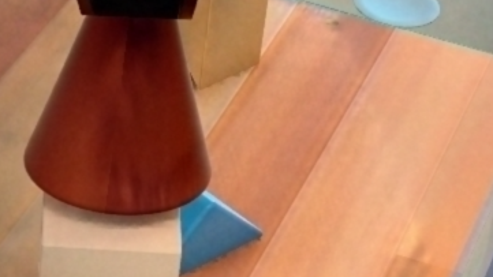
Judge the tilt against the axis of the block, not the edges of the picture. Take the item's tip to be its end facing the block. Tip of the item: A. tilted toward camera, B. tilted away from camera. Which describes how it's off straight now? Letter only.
A
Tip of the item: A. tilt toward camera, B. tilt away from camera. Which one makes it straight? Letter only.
B
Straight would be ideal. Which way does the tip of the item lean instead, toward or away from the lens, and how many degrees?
Toward the lens, 6°
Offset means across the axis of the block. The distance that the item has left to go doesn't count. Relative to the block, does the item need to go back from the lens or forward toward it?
Forward toward the lens, 9.7 mm.
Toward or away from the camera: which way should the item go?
Toward the camera
